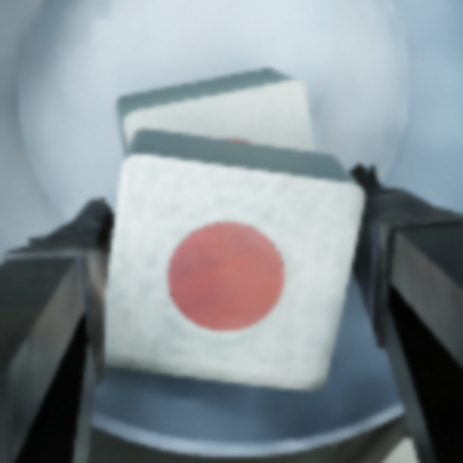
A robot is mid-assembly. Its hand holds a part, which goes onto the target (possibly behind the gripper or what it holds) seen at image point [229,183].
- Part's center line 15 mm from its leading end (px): [227, 265]
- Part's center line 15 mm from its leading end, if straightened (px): [241, 264]
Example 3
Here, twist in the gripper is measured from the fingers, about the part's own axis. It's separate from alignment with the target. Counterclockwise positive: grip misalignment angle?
-12°
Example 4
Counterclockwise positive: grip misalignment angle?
-12°
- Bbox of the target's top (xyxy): [120, 77, 329, 287]
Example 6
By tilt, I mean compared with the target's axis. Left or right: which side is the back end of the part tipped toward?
Left
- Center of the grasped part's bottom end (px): [223, 236]
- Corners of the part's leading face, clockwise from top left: [133, 125], [342, 155], [306, 338], [108, 312]
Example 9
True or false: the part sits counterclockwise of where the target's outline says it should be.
False.
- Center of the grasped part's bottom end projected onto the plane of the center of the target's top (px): [206, 211]
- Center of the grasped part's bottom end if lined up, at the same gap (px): [248, 206]
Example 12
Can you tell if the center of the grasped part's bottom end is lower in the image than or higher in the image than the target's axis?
Lower
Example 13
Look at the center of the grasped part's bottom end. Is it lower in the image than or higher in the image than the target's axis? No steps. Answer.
Lower
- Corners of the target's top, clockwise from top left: [120, 113], [305, 77], [329, 247], [154, 287]
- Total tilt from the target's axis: 9°
